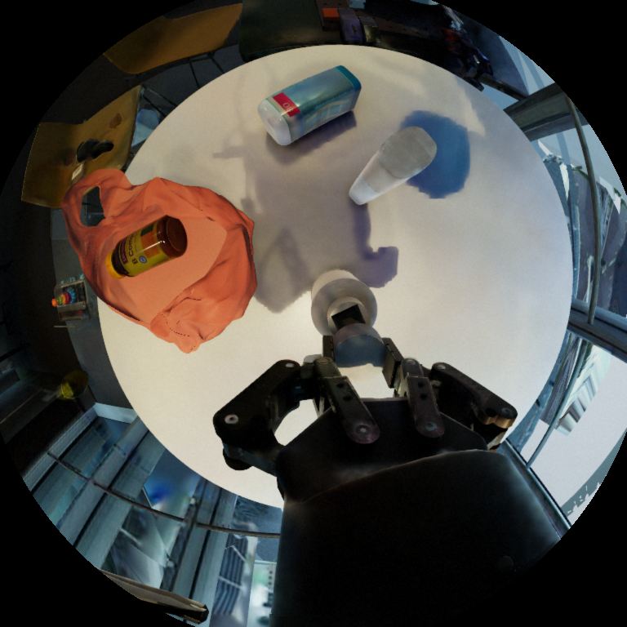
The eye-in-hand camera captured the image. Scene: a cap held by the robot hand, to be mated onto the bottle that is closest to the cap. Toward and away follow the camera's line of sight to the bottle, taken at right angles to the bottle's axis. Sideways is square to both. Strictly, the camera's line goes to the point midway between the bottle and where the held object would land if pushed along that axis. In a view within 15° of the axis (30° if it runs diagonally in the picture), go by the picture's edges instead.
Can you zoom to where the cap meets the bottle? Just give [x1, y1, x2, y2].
[290, 290, 430, 430]
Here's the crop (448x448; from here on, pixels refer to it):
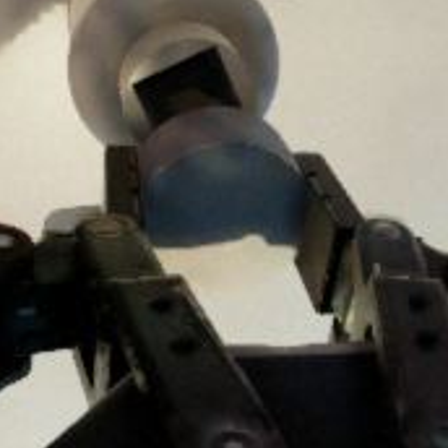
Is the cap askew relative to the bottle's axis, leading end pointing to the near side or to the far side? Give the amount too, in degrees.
near side, 3 deg
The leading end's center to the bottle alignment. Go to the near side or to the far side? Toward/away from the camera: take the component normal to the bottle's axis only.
near side
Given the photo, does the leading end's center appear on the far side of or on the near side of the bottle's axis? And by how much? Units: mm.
far side, 18 mm
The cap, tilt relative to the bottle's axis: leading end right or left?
right
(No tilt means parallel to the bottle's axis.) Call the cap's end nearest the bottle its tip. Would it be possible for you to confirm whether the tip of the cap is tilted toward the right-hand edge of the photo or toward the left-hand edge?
It is tilted toward the right-hand edge.
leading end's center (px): (212, 180)
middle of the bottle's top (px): (191, 104)
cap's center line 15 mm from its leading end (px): (220, 215)
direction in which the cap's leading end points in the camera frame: [0.04, -0.38, 0.92]
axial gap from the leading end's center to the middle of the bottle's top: 4 mm
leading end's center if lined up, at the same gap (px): (194, 110)
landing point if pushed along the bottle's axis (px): (209, 172)
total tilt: 6 deg
